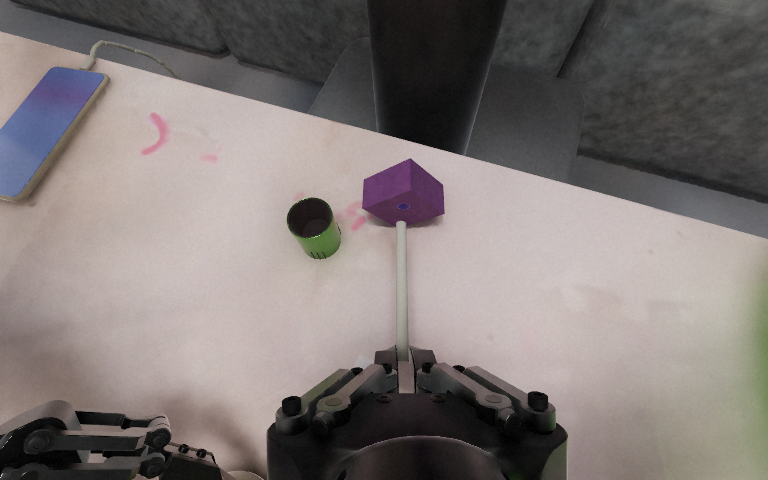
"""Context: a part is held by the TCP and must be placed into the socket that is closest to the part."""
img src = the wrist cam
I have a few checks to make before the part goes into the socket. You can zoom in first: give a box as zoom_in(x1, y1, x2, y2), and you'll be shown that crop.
zoom_in(360, 170, 460, 270)
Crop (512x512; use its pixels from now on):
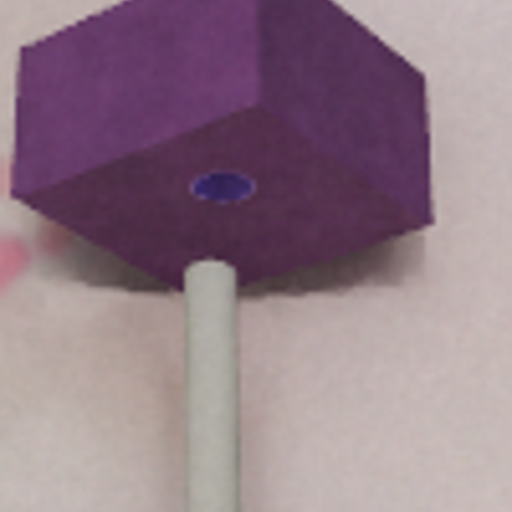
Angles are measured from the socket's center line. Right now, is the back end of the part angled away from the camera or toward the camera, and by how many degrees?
Toward the camera, 9 degrees
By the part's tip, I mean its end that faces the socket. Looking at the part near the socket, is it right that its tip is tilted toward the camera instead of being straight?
No
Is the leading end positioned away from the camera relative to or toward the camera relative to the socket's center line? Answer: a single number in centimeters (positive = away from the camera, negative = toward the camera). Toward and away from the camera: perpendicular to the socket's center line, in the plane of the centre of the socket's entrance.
0.3
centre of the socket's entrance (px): (223, 187)
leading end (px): (210, 273)
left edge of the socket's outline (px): (193, 187)
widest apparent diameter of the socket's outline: 58 px
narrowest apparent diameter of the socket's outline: 28 px
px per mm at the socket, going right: 6.6
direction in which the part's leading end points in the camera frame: [0.02, -0.84, 0.54]
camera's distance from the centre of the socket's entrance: 27.6 cm
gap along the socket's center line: 1.3 cm
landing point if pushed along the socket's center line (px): (210, 197)
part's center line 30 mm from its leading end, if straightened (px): (209, 461)
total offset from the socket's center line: 0.4 cm
